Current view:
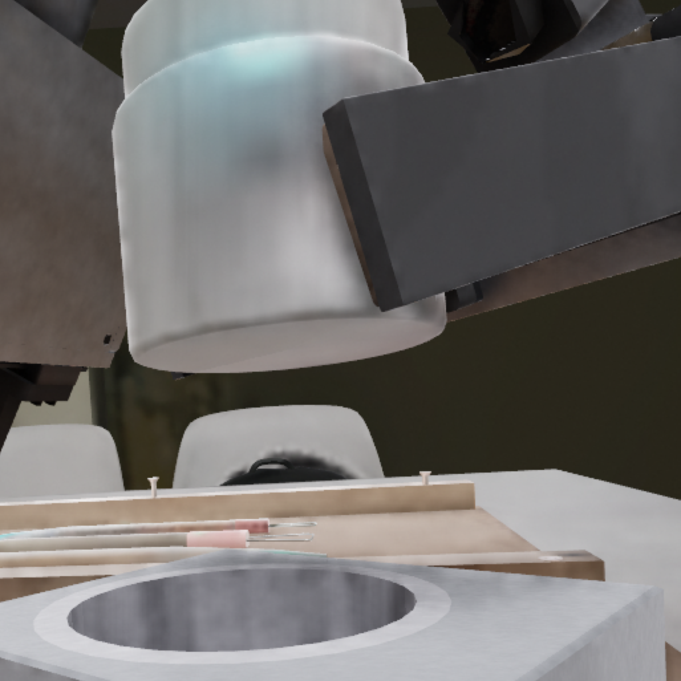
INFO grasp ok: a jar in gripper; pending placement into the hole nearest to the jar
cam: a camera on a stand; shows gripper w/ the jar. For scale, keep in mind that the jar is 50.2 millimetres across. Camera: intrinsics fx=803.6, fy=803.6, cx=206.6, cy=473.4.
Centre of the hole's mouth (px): (239, 601)
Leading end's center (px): (285, 350)
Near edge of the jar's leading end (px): (290, 320)
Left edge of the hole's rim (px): (71, 609)
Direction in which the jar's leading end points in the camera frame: [0.08, 1.00, -0.01]
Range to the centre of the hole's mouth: 12.5 cm
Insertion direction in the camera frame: [0.06, 1.00, 0.07]
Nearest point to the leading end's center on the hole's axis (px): (224, 349)

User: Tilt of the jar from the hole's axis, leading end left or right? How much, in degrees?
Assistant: Right, 1.3 degrees

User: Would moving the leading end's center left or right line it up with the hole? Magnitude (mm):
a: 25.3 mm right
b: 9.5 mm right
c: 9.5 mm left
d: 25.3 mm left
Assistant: c

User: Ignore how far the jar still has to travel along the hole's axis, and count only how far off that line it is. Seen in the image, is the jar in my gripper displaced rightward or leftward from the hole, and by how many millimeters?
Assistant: Rightward, 9.5 mm

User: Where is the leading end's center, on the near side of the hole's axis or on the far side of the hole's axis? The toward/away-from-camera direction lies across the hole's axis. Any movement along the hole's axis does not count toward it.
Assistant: Far side

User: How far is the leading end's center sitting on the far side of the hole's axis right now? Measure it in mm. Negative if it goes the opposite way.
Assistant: +9.8

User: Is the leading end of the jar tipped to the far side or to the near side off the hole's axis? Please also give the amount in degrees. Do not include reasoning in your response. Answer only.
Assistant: Near side, 4.2 degrees

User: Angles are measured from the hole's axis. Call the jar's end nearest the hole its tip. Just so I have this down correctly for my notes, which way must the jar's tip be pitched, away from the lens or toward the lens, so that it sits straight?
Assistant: Away
